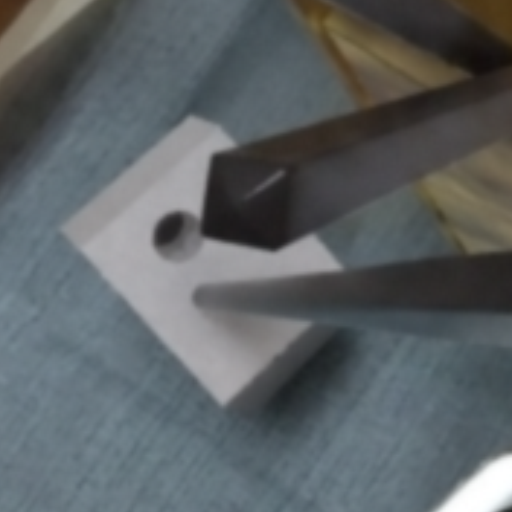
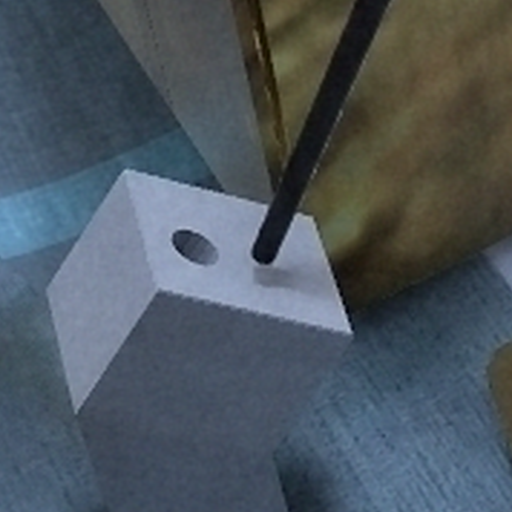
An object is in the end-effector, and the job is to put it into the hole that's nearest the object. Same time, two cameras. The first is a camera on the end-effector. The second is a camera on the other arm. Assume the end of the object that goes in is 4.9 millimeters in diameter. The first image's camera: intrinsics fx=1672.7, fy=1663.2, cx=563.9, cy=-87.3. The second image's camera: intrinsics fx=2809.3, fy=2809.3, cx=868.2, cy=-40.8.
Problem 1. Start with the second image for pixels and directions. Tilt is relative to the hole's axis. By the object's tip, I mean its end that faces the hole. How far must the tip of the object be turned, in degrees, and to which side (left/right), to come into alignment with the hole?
9 degrees, left
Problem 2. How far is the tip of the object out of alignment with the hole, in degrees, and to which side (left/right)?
9 degrees, right
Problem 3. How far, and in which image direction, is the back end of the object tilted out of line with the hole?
9° to the left
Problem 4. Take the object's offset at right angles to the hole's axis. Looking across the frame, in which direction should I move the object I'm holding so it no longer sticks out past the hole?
To the left.
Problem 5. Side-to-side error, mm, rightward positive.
10.7 mm
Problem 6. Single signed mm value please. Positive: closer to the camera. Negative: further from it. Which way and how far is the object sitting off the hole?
-2.3
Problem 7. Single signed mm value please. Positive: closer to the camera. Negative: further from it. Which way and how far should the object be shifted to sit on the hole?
2.3
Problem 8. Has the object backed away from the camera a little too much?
Yes
